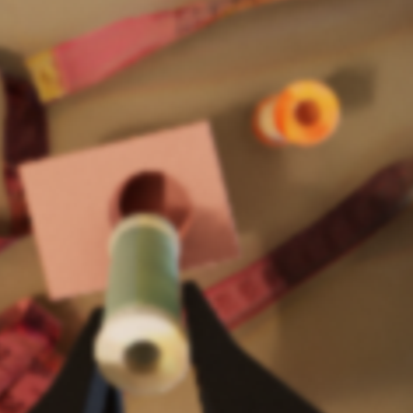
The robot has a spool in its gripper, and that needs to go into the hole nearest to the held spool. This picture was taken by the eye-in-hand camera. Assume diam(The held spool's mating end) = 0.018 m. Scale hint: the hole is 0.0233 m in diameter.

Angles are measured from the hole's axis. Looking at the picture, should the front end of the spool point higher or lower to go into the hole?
lower
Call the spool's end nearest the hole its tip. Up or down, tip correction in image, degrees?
Down 15°
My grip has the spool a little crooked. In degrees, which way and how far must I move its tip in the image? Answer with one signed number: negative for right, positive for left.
-2°
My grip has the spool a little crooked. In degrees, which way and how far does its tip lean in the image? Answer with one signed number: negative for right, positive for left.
2°
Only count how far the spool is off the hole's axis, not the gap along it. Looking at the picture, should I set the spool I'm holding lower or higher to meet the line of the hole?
higher
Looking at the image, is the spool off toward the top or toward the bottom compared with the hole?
It's off toward the bottom of the image.
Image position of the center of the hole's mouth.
(150, 212)
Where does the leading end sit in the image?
(144, 244)
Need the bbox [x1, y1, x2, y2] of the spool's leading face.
[110, 211, 179, 275]
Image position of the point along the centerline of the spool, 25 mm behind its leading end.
(143, 285)
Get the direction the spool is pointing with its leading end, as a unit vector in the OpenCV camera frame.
[-0.03, -0.14, 0.99]
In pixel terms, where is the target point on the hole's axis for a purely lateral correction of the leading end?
(147, 215)
